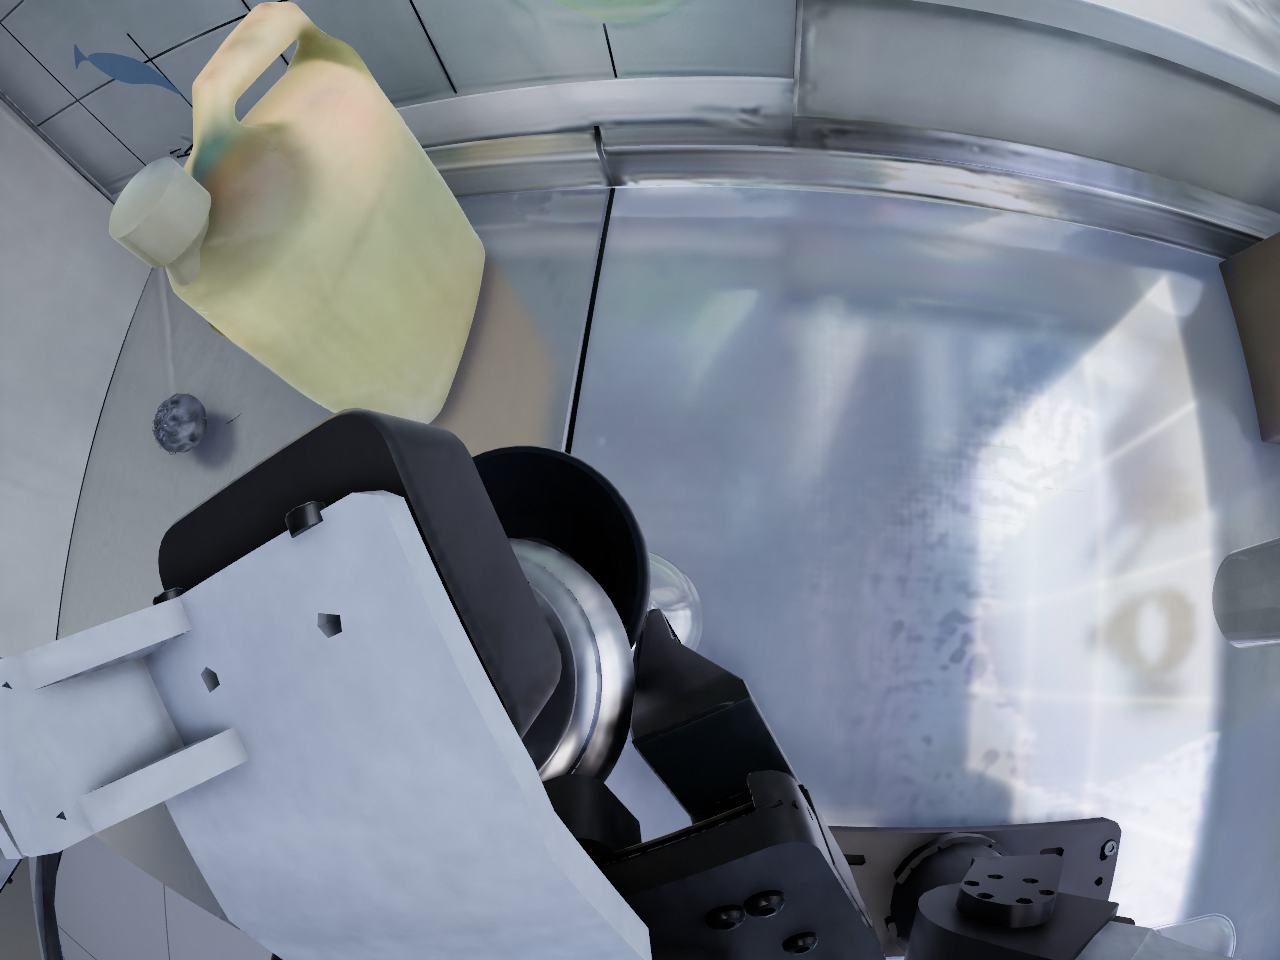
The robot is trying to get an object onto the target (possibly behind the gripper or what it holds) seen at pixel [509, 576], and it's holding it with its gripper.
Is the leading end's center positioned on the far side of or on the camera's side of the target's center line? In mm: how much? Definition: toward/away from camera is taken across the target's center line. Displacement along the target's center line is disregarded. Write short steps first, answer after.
Leading end at [488, 685], target at [509, 576]
Gap along the axis ≈ 8.0 mm
Pushed straight on, it lands at [502, 684]
Its miss has a component of 5.2 px towards the camera
Scale that way ≈ 4.25 px/mm
Offset = 5.2 / 4.25 = 1.2 mm
=> 1.2 mm to the camera's side
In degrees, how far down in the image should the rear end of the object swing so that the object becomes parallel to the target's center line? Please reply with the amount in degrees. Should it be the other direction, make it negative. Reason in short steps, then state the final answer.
Leading end at [488, 685]
10 mm back along its center line: [463, 681]
If it were straight, that would be at [469, 687]
The difference has a component of 5.2 px up in the image
At about 5.11 px/mm, that's 5.2 / 5.11 = 1.0 mm
Its rear end leans asin(1.0 / 10) = 6° that way, so its leading end points down in the image
=> 6
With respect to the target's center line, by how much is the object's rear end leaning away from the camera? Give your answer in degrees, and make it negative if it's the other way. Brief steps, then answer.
If it were straight, the object would be seen about 23° from end-on
It's seen about 30° from end-on
Its rear end leans 30 - 23 = 7° away from the camera, so its leading end points towards the camera
=> 7
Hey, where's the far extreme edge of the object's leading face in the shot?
[373, 665]
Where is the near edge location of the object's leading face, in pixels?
[635, 704]
